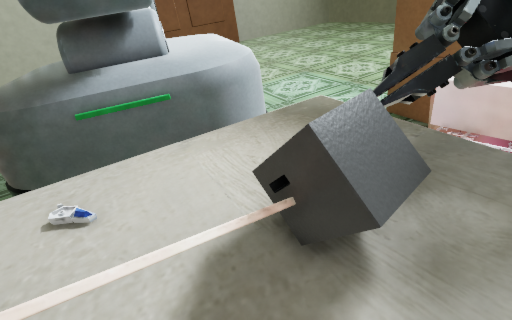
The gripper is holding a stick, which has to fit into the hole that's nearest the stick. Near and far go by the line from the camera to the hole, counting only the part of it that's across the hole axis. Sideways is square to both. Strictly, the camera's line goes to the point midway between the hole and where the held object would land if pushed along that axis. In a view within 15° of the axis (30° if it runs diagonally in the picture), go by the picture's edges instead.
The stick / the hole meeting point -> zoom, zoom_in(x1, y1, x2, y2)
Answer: zoom_in(200, 140, 350, 290)
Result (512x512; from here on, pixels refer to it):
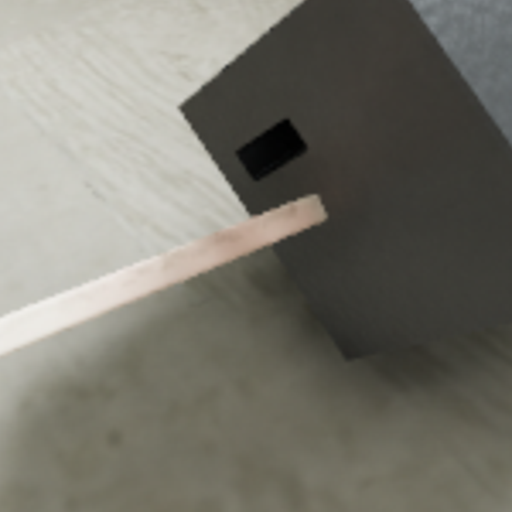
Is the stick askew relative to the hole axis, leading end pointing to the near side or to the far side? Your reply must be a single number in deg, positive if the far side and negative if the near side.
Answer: 7
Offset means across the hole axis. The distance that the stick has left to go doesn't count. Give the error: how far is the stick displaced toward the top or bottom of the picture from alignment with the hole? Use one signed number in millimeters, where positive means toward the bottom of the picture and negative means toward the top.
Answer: +9.9 mm
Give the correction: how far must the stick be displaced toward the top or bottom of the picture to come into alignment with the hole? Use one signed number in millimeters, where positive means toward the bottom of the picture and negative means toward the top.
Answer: -9.9 mm
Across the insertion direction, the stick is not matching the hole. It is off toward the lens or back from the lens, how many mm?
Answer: Toward the lens, 1.4 mm.
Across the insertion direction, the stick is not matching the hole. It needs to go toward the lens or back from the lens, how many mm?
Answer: Back from the lens, 1.4 mm.
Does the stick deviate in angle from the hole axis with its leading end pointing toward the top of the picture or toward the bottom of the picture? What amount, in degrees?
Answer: Down, 12°
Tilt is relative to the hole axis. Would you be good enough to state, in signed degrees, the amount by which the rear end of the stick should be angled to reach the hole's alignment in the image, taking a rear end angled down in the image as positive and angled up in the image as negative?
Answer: +12°
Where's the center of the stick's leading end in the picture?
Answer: [309, 212]
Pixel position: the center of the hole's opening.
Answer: [270, 151]
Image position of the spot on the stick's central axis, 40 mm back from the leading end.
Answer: [58, 314]
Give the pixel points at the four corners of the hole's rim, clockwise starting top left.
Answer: [234, 152], [287, 116], [310, 149], [255, 182]
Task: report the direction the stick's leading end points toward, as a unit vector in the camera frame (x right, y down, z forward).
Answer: [0.78, -0.20, 0.60]
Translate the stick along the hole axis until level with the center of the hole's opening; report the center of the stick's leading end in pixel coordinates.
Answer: [317, 205]
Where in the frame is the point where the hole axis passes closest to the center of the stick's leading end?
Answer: [262, 156]
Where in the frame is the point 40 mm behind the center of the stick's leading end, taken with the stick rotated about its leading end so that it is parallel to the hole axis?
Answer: [78, 388]
